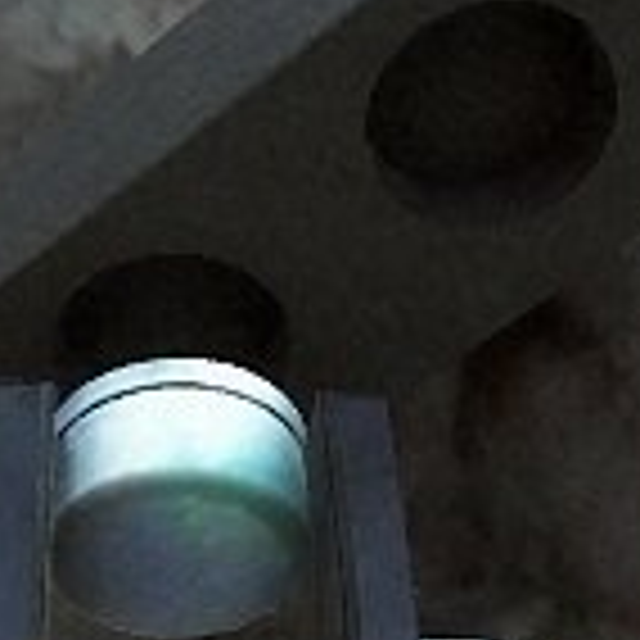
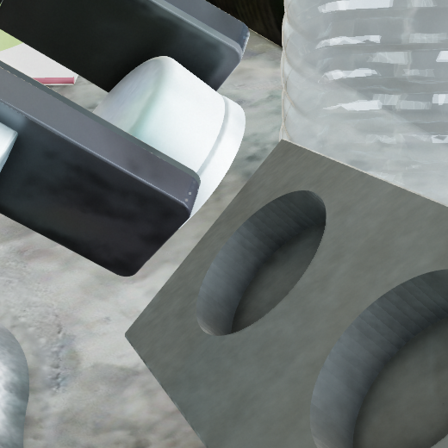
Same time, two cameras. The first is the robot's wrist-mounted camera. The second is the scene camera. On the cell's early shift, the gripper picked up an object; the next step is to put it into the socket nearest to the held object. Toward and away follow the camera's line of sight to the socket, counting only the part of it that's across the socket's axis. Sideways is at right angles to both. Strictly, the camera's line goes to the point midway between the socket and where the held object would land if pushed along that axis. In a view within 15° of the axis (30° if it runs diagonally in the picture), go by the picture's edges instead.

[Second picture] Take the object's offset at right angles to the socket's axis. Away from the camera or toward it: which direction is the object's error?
Toward the camera.
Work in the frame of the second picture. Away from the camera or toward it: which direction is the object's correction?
Away from the camera.
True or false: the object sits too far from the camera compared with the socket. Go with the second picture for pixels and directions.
False
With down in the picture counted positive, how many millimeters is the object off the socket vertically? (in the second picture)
-3 mm
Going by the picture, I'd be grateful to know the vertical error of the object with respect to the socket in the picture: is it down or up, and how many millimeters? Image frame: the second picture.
Up, 3 mm
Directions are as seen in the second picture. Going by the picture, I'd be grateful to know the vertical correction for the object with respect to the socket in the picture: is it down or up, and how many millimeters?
Down, 3 mm
